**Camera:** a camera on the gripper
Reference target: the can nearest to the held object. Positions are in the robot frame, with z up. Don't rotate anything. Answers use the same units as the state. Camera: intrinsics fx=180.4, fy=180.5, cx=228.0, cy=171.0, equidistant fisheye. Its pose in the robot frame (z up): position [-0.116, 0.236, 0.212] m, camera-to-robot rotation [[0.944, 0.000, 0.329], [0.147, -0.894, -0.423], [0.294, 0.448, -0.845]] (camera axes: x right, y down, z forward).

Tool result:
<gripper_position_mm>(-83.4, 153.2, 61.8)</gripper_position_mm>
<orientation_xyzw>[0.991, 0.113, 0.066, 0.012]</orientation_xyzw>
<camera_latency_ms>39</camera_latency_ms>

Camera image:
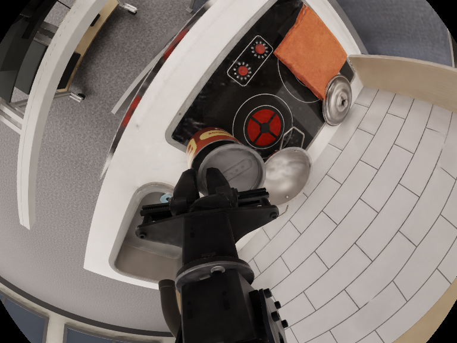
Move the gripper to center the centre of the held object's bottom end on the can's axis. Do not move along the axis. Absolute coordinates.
(-90.4, 153.4, 61.8)
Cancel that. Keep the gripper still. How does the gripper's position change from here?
(0.0, 0.0, 0.0)
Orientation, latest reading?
[0.991, 0.113, 0.066, 0.012]
